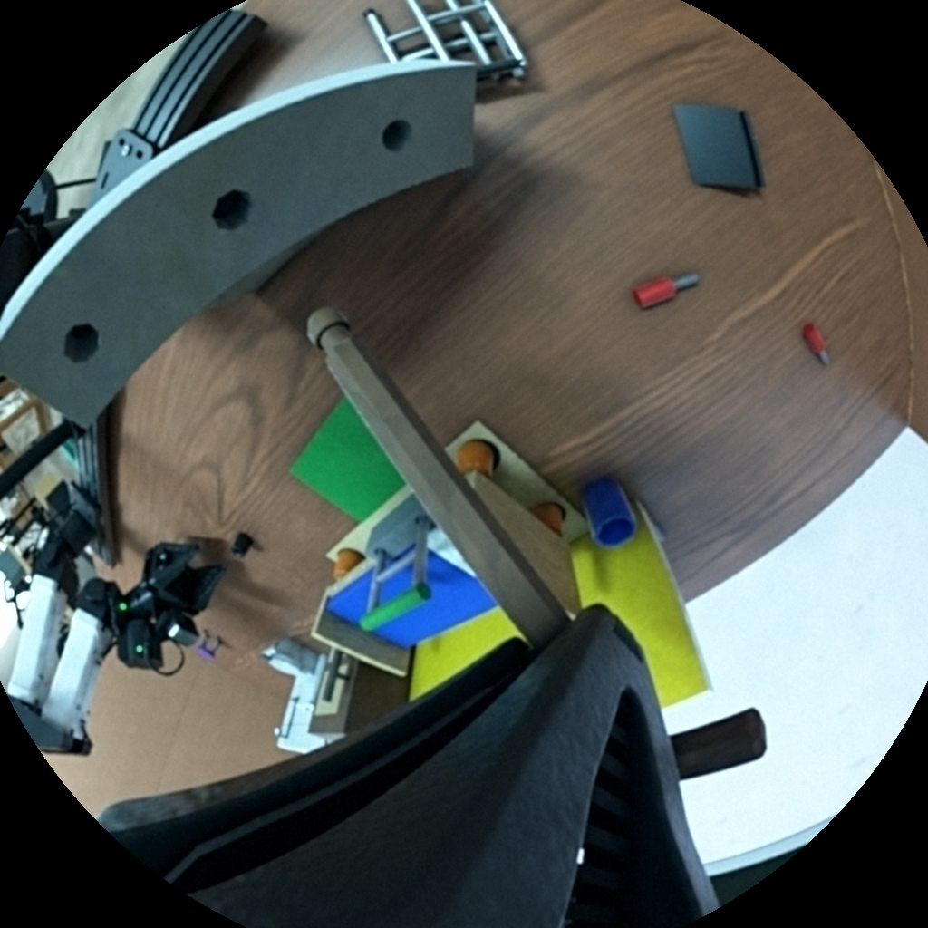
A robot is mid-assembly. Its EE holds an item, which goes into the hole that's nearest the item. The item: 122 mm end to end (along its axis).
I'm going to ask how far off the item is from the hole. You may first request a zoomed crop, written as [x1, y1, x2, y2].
[110, 80, 450, 420]
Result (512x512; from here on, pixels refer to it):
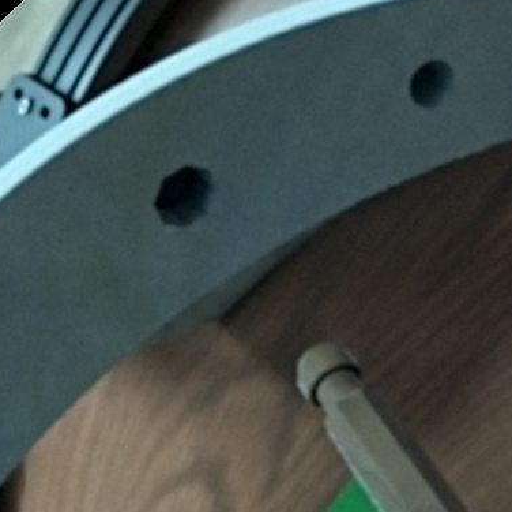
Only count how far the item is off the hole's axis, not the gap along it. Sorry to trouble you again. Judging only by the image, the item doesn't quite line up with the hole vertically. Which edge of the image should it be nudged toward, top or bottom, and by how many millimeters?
Top, 6.3 mm
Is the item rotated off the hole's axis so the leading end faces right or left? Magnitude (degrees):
right, 6°
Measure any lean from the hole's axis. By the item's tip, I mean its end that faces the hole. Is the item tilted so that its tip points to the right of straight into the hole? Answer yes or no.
yes
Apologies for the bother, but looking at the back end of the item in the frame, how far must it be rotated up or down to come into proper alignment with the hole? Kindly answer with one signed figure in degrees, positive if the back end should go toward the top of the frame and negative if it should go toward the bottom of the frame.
+6°
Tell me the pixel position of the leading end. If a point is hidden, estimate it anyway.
(317, 358)
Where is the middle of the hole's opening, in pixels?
(186, 196)
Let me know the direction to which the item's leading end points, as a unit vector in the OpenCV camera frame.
[-0.60, -0.79, 0.14]
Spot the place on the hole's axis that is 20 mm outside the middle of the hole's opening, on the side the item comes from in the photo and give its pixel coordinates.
(212, 219)
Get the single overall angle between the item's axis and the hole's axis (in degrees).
9°
